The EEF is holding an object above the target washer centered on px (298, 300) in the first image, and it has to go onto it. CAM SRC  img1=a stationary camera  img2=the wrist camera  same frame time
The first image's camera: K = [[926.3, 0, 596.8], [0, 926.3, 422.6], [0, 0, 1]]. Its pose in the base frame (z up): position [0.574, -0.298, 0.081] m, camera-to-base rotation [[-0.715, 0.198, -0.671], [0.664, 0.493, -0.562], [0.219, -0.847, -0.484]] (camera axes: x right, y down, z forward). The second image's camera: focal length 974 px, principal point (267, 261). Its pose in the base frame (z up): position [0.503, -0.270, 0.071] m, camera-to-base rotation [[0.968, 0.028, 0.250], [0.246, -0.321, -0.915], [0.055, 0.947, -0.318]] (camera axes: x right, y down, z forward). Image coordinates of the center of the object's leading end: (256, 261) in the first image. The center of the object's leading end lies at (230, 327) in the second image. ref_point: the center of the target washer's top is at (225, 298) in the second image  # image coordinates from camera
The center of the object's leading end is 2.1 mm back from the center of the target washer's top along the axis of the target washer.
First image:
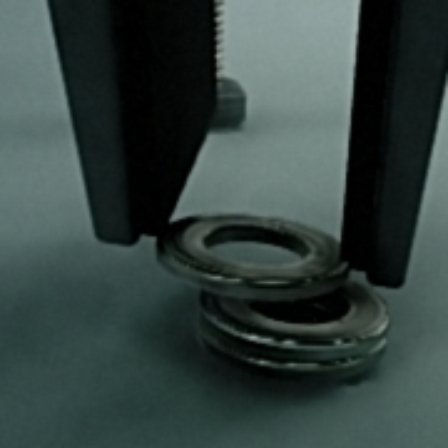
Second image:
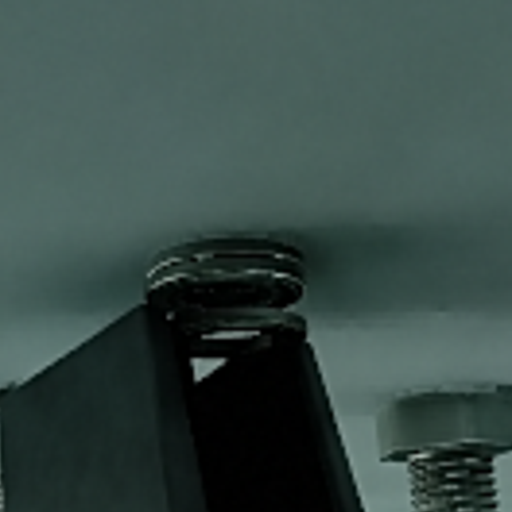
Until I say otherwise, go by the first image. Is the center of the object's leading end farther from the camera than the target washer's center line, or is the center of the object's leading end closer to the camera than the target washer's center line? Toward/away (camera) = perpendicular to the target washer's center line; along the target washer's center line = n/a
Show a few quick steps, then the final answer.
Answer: The first image: leading end at (256, 261), target washer at (298, 300)
The second image: leading end at (230, 327), target washer at (225, 298)
Let g be the gap along the axis, d the offset away from the first image's camera, and s the offset to the right in the first image
s ≈ -4.5 mm
In the first image it looks 3.7 mm out along the axis: 0.91 g + 0.42 d + 0.01 s = 3.7
In the second image it looks 0.5 mm across the axis (right is positive): -0.65 d - 0.76 s = 0.5
Solving: g = 2.0 mm, d = 4.5 mm
=> farther

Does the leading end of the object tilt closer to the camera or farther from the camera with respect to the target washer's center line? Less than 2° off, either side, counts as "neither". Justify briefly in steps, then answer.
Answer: Leading end at (256, 261)
10 mm back along its center line: (260, 171)
If it were straight, that would be at (260, 171)
The difference has a component of 0.2 px closer to the camera
At about 3.02 px/mm, that's 0.2 / 3.02 = 0.1 mm
Its tail end leans asin(0.1 / 10) = 1° that way, so its leading end points farther from the camera
=> neither
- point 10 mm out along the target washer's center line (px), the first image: (304, 211)
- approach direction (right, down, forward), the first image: [-0.22, 0.85, 0.48]
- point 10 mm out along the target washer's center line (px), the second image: (228, 378)
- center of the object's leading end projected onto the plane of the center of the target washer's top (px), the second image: (229, 312)
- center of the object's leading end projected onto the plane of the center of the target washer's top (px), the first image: (255, 279)
